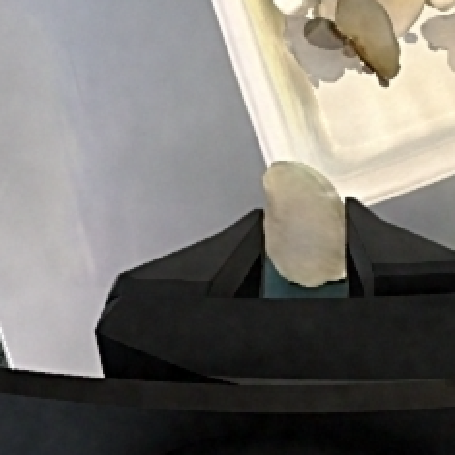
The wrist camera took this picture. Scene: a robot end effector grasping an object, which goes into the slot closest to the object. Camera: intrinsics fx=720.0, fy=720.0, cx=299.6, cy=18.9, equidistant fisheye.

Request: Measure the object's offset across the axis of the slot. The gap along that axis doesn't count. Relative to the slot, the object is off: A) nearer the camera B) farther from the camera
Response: A
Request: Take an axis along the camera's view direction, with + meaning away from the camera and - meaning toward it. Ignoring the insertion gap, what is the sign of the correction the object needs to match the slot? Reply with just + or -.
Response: +
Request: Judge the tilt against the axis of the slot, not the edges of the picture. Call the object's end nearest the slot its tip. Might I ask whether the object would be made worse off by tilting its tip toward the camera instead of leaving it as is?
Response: No
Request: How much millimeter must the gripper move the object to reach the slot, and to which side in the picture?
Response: 5 mm to the right
